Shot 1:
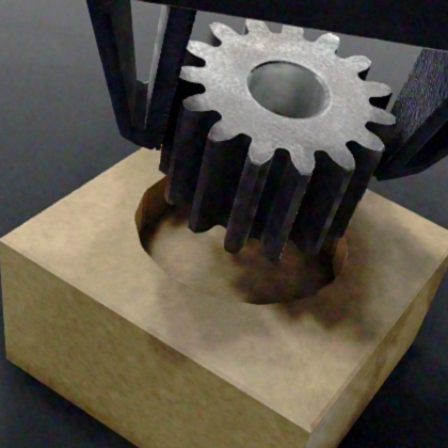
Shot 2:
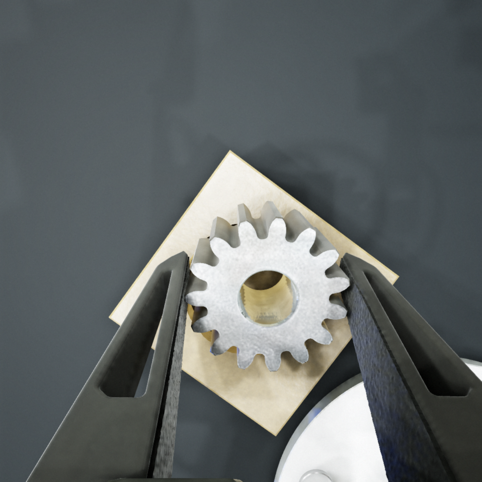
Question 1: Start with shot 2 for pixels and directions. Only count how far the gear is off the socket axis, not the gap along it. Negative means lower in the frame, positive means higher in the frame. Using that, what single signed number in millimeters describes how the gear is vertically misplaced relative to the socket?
+8.1 mm
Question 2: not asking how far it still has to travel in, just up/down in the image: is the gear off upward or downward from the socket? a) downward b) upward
b
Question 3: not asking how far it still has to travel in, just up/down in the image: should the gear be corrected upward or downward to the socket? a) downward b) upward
a
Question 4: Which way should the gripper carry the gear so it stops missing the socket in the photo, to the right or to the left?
It should carry it to the left.
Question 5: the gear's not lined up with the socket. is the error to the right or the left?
to the right
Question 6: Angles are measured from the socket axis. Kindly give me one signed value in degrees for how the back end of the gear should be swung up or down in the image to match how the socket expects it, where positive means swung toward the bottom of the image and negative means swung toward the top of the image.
-10°
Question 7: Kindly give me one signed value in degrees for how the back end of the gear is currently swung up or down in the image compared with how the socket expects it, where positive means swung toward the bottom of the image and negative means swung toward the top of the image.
+10°
